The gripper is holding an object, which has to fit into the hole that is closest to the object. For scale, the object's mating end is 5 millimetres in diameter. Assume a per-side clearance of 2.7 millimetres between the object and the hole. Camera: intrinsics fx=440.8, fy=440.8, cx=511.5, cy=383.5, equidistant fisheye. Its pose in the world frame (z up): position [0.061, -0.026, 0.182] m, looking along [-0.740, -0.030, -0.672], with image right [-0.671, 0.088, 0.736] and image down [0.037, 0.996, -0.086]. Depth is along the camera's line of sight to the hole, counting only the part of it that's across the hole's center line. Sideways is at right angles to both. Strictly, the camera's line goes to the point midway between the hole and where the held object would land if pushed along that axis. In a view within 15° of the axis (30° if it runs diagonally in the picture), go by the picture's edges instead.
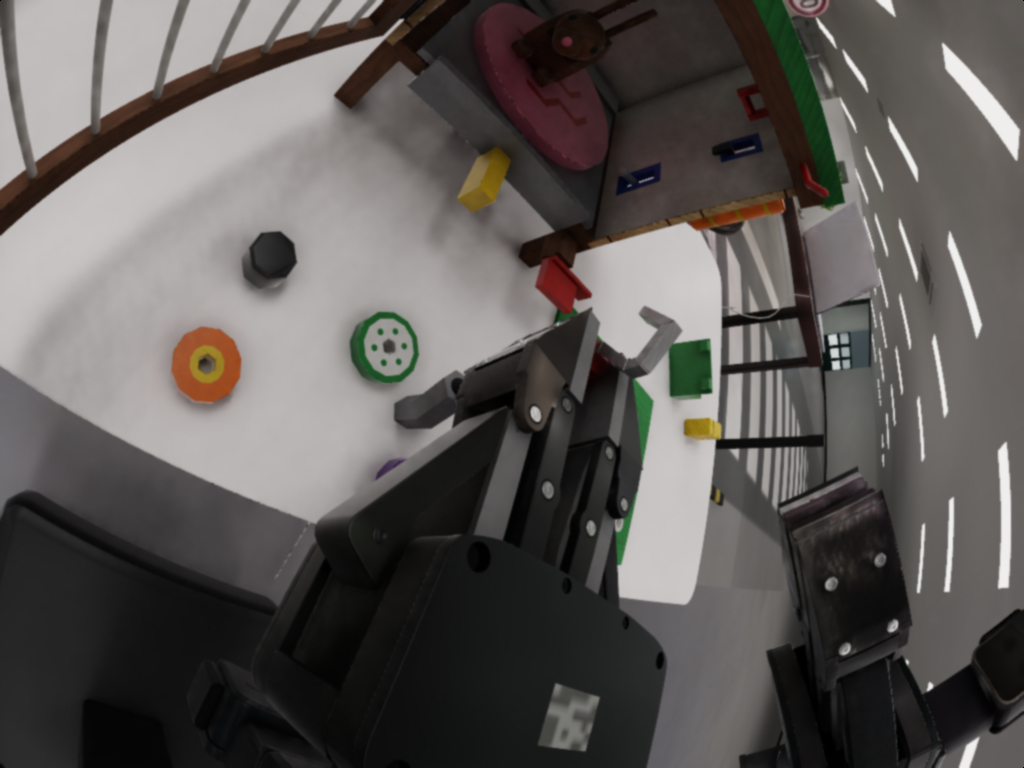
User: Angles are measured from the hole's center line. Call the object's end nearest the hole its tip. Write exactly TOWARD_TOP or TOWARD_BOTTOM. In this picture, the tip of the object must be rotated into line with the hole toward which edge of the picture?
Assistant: TOWARD_BOTTOM
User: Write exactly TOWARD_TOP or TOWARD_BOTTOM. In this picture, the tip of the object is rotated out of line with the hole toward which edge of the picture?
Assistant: TOWARD_TOP
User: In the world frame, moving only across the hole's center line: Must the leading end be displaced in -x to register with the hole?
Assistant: yes
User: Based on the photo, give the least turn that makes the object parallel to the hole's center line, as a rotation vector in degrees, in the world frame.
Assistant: [11, 0, 0]
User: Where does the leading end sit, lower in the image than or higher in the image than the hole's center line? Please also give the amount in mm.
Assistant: 4.5 mm lower
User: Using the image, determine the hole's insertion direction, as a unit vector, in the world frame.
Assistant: [0.00, 0.34, -0.94]
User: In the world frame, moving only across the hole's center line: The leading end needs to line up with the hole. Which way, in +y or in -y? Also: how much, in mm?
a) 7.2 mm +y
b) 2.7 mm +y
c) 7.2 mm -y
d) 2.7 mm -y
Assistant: c
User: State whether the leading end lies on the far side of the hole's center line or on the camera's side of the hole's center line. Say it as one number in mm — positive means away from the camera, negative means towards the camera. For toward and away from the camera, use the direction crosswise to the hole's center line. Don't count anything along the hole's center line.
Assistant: -9.1
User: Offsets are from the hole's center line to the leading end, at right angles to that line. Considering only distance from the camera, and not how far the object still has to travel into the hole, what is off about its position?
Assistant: It is too close to the camera
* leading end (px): [457, 402]
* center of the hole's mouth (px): [460, 388]
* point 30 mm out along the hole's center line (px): [502, 358]
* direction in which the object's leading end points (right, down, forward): [-0.71, 0.25, 0.66]
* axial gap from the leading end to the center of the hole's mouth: 2.1 mm
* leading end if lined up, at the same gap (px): [463, 386]
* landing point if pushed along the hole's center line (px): [454, 404]
